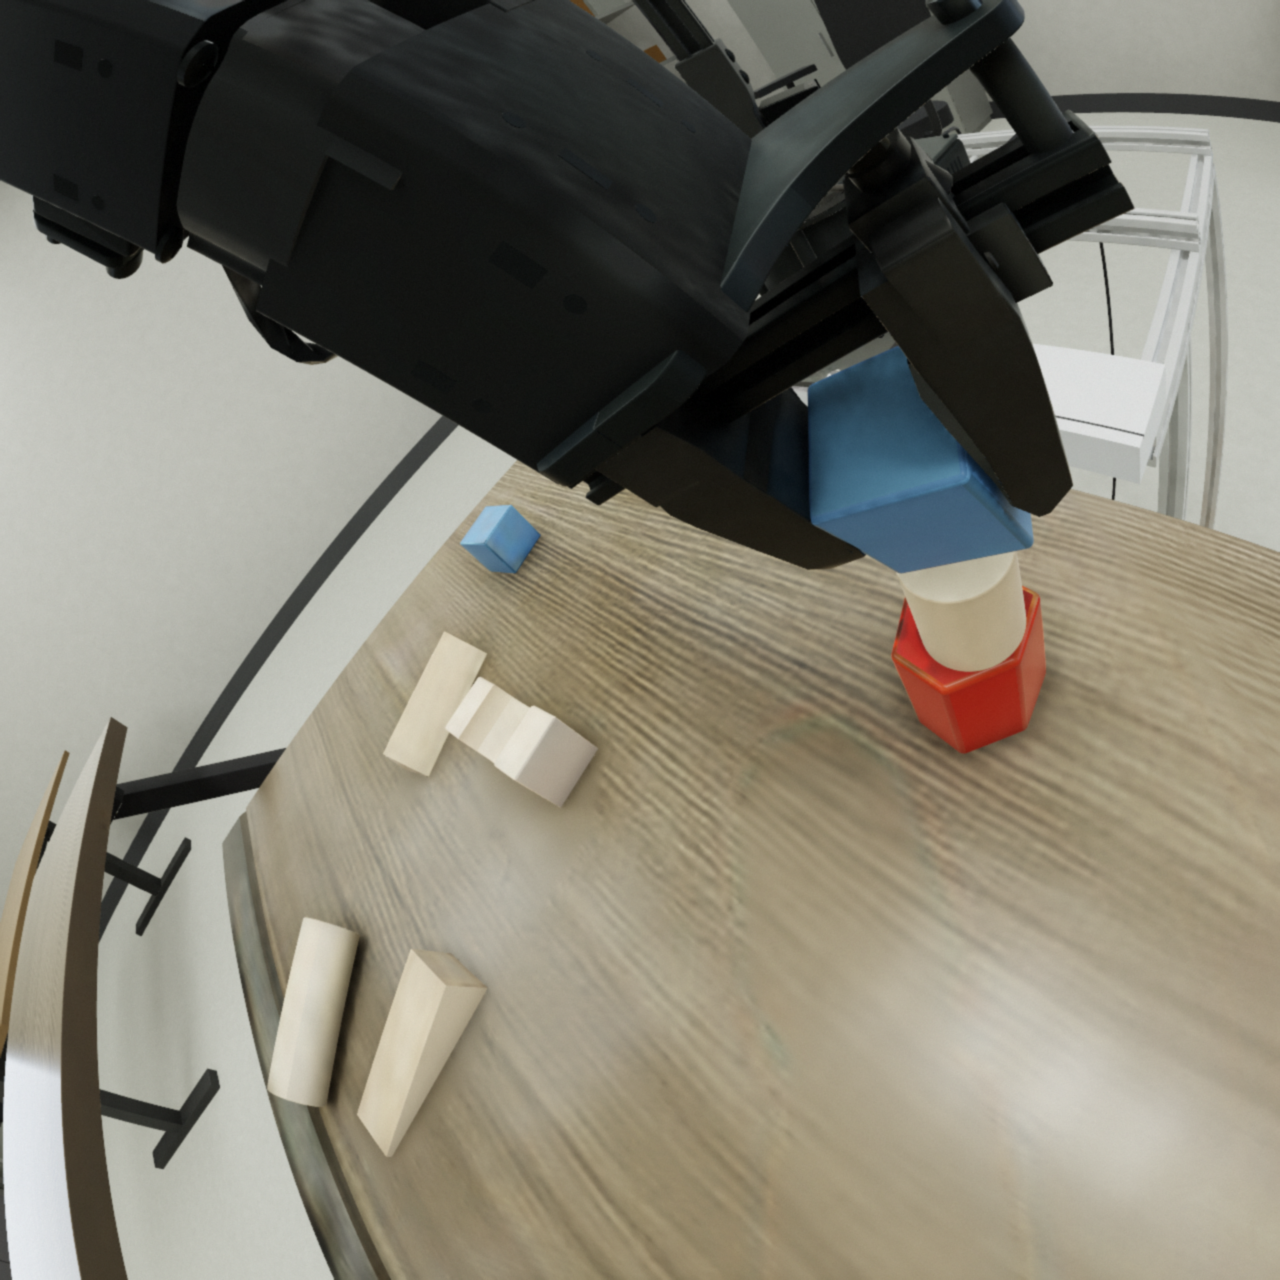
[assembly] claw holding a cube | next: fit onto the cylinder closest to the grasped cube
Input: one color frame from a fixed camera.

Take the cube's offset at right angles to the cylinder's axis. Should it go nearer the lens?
No
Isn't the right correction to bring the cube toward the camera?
No
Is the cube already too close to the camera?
Yes
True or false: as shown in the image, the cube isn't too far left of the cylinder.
True
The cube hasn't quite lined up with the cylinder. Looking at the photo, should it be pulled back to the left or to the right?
It should be pulled back to the left.
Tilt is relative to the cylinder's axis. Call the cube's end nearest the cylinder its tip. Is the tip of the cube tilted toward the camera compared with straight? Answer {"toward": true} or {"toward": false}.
{"toward": false}
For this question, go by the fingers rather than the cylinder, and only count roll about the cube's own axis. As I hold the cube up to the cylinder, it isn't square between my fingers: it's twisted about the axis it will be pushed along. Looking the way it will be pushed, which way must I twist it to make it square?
Counterclockwise
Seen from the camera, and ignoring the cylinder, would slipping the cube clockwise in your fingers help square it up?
No
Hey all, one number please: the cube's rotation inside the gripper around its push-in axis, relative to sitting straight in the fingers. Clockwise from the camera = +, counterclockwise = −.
6.1°
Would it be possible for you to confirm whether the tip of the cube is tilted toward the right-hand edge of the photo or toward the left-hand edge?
It is tilted toward the right-hand edge.
